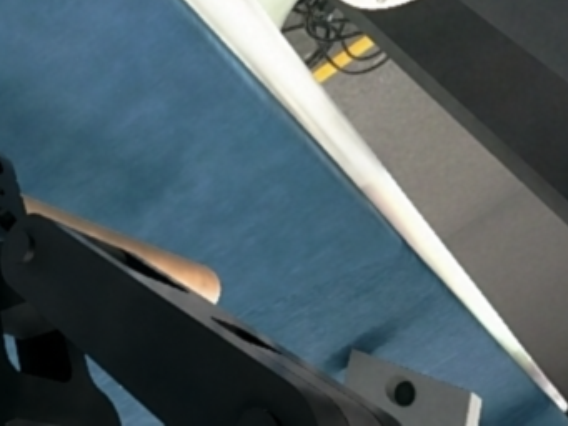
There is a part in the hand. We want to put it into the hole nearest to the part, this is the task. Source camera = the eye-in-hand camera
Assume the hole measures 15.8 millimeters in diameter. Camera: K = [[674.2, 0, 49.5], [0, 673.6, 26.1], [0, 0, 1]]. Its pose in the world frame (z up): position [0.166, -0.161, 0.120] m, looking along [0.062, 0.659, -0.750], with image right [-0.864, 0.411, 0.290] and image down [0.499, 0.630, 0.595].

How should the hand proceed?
Swing the part's tail end 8.4 degrees to the right, pivoting on its leading end. Move the part 3.0 mm to the right and 4.1 mm toward the top of the picture. Then guide it straight in.
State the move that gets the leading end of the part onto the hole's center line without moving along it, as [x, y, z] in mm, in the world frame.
[-4.2, -0.9, -2.8]
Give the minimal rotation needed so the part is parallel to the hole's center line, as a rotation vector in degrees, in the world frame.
[-3, -1, -8]
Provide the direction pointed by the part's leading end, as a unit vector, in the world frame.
[-0.35, 0.93, 0.05]
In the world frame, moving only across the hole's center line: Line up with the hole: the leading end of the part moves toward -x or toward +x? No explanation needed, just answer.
-x
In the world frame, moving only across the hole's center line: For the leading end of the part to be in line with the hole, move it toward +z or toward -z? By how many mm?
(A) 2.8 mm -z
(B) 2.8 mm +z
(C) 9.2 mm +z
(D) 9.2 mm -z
A
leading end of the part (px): [206, 290]
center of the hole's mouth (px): [400, 390]
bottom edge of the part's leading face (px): [209, 309]
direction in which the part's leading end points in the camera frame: [0.70, 0.44, 0.56]
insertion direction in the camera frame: [0.59, 0.50, 0.63]
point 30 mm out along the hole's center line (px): [385, 381]
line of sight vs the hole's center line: 14.7 degrees
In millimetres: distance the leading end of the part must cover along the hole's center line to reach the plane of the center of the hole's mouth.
Unclear from nearly end-on: probably 209 to 257 mm. A look from the side would help.
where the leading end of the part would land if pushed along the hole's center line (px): [397, 399]
